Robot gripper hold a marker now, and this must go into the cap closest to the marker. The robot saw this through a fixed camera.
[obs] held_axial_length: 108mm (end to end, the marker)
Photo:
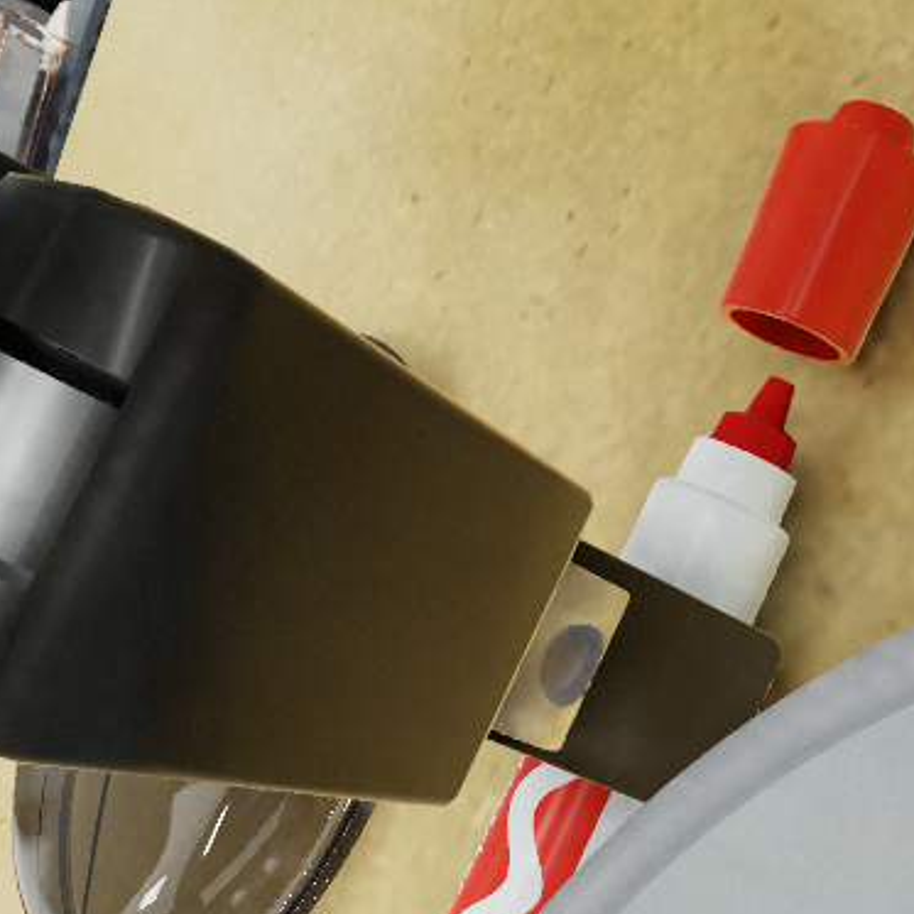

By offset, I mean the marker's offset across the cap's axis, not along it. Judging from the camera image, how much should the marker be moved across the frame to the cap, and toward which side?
2 mm toward the left
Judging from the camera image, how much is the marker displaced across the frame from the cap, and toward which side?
2 mm toward the right
